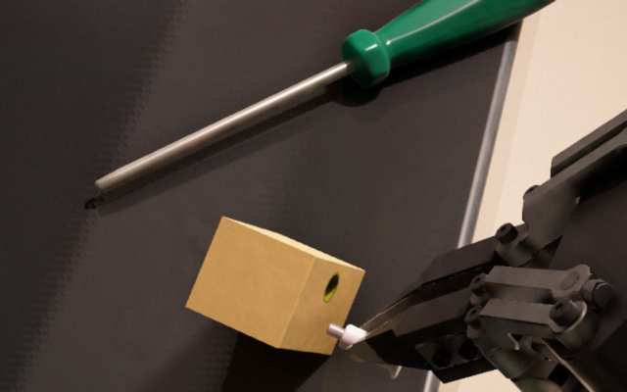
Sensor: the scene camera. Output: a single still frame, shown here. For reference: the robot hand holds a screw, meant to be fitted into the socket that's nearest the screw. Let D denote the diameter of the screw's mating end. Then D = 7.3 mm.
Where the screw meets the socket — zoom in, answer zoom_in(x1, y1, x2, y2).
zoom_in(250, 220, 400, 370)
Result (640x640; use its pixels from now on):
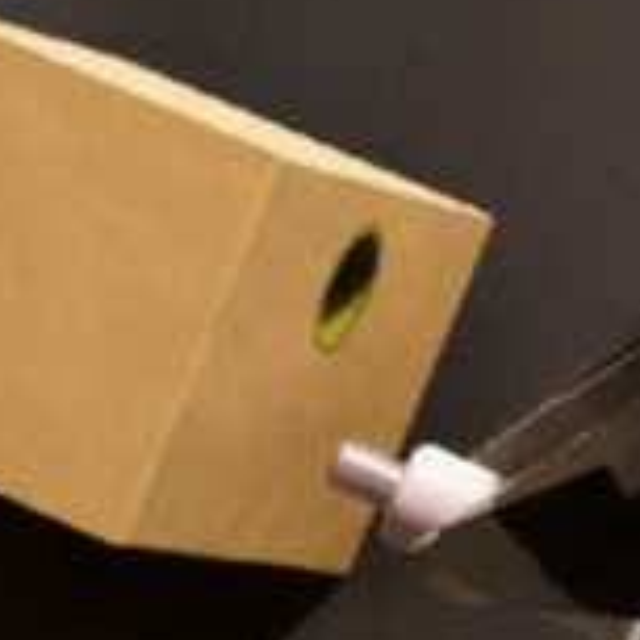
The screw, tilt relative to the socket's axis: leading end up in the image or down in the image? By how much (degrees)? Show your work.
Leading end at (331, 459)
10 mm back along its center line: (467, 520)
If it were straight, that would be at (462, 517)
The difference has a component of 1.4 px down in the image
At about 14.94 px/mm, that's 1.4 / 14.94 = 0.1 mm
Its back end leans asin(0.1 / 10) = 1° that way, so its leading end points up in the image
Answer: Up, 1°
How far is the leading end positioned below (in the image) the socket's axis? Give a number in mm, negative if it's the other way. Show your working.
Leading end at (331, 459), socket at (349, 287)
Gap along the axis ≈ 4.0 mm
Pushed straight in, it lands at (280, 437)
Its miss has a component of 164.4 px down in the image
Scale that way ≈ 14.8 px/mm
Offset = 164.4 / 14.8 = 11.1 mm
Answer: +11.1
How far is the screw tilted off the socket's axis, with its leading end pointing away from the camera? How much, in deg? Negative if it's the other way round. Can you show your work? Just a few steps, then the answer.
If it were straight, the screw would be seen about 71° from end-on
It's seen about 84° from end-on
Its back end leans 84 - 71 = 13° away from the camera, so its leading end points toward the camera
Answer: -13
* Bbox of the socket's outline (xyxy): [319, 232, 378, 343]
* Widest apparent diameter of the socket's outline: 119 px
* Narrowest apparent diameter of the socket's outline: 39 px
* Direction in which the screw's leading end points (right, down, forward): [-0.91, -0.40, 0.14]
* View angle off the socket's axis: 71°
